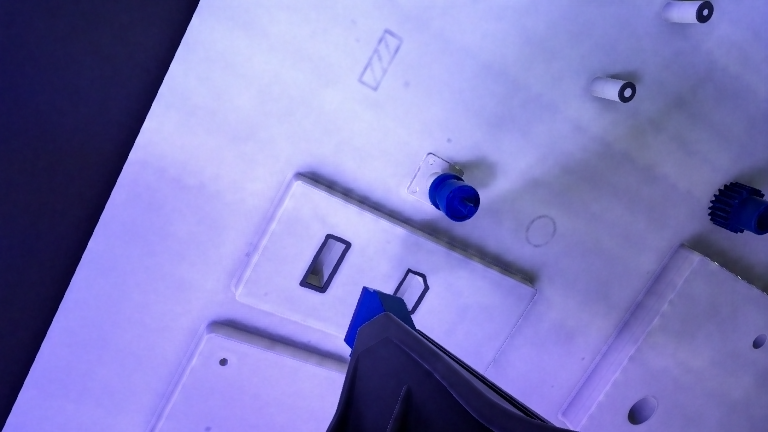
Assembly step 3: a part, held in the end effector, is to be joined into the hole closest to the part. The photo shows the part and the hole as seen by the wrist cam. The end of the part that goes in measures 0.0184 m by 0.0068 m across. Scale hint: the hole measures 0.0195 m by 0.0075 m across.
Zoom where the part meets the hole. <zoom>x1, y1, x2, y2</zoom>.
<zoom>250, 220, 430, 400</zoom>
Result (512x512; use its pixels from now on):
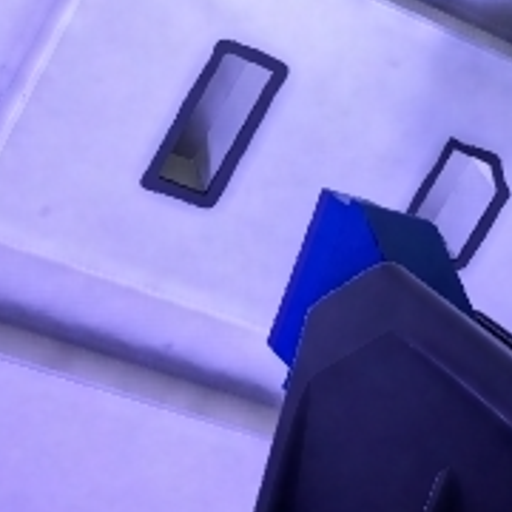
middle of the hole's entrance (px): (215, 125)
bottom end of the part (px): (319, 272)
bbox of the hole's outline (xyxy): [155, 50, 276, 196]
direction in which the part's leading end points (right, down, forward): [-0.43, -0.17, 0.89]
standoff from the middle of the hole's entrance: 0.0348 m
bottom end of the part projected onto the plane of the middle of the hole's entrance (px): (254, 135)
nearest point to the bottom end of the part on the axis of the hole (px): (274, 261)
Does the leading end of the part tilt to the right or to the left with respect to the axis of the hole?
left
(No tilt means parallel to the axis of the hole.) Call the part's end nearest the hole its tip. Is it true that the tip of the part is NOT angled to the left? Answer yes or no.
no
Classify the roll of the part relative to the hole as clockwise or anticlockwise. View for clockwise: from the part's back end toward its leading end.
anticlockwise
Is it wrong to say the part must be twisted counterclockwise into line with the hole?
Yes
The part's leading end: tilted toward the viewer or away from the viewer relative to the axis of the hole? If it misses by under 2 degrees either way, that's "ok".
away
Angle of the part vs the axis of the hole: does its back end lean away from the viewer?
no
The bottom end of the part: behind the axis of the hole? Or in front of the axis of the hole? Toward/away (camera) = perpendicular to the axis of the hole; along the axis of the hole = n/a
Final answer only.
behind
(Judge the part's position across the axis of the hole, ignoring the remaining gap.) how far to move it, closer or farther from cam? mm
closer, 3.8 mm
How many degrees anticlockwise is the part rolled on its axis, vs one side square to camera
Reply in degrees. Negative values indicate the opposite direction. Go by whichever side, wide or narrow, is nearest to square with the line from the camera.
23
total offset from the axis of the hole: 0.0055 m
